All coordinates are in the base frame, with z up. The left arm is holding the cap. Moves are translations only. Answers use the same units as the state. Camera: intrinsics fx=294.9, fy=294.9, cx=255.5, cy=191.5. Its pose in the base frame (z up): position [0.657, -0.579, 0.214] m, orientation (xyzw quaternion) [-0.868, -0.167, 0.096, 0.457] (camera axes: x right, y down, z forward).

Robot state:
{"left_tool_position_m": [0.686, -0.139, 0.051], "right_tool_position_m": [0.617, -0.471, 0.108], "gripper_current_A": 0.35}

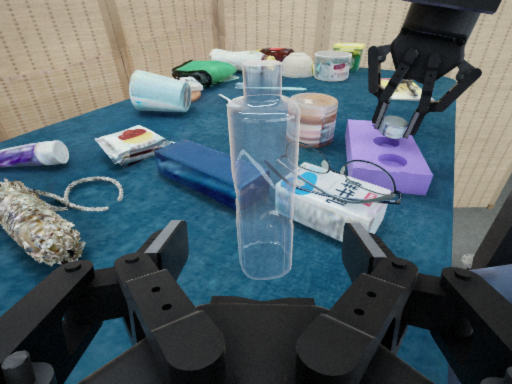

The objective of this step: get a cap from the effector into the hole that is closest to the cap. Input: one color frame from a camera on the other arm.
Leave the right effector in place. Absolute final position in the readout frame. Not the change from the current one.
[0.617, -0.471, 0.108]
